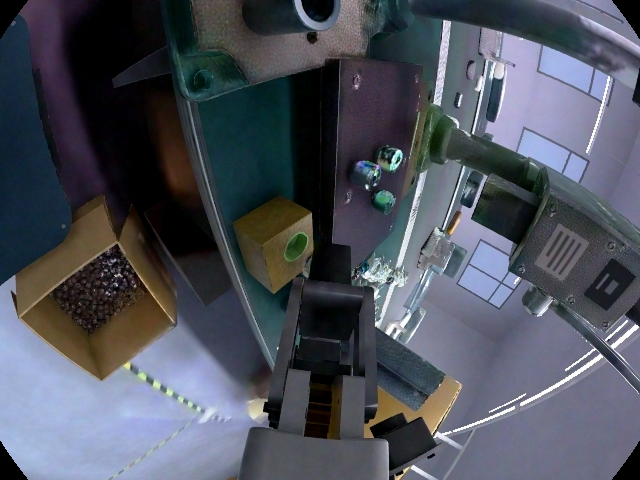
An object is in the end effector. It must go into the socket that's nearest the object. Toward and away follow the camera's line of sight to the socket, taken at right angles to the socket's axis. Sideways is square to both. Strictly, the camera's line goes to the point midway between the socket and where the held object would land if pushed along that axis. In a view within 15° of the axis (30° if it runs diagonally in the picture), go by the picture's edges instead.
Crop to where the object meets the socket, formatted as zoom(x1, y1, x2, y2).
zoom(260, 200, 360, 300)
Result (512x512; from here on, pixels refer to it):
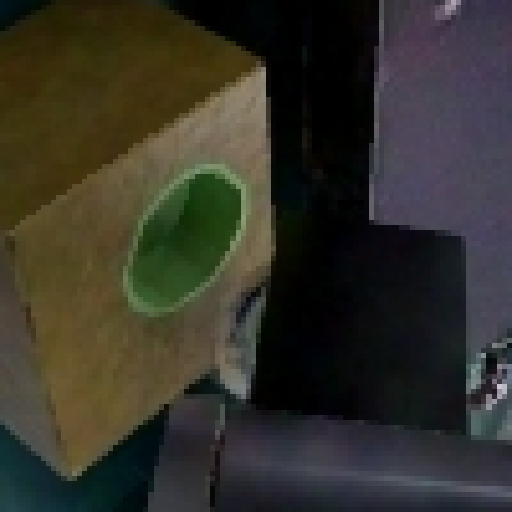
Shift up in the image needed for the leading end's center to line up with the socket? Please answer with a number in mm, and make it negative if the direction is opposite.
3.6
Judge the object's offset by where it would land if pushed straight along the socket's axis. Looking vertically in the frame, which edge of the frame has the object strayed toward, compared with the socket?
The bottom edge
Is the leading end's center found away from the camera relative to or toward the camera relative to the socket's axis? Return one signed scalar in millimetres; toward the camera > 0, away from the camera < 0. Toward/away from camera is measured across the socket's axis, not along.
-4.0
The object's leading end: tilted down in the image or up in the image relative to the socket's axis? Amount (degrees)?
1.8° down
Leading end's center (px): (238, 308)
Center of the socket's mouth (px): (187, 240)
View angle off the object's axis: 64.0°
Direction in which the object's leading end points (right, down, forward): [-0.78, -0.45, 0.44]
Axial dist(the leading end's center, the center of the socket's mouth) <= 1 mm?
No
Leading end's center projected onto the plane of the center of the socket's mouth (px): (185, 272)
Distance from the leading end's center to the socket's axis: 5.4 mm
